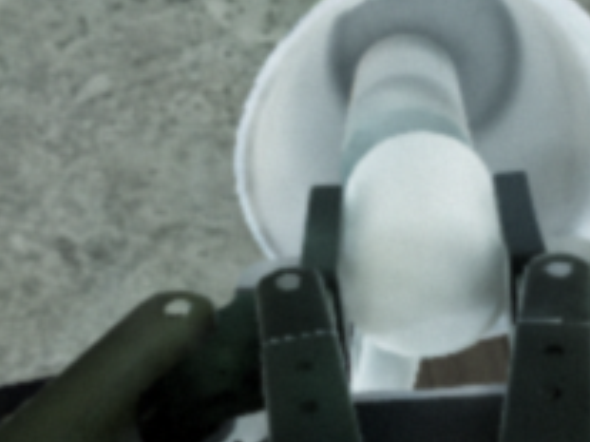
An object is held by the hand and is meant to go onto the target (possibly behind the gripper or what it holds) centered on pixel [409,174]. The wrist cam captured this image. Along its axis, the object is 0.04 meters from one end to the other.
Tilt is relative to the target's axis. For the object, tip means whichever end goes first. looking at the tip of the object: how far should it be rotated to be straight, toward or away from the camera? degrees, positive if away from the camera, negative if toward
+3°
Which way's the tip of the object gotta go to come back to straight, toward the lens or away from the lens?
Away
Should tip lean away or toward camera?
away
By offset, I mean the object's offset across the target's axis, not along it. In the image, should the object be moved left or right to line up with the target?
Left
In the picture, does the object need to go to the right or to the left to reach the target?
It needs to go to the left.
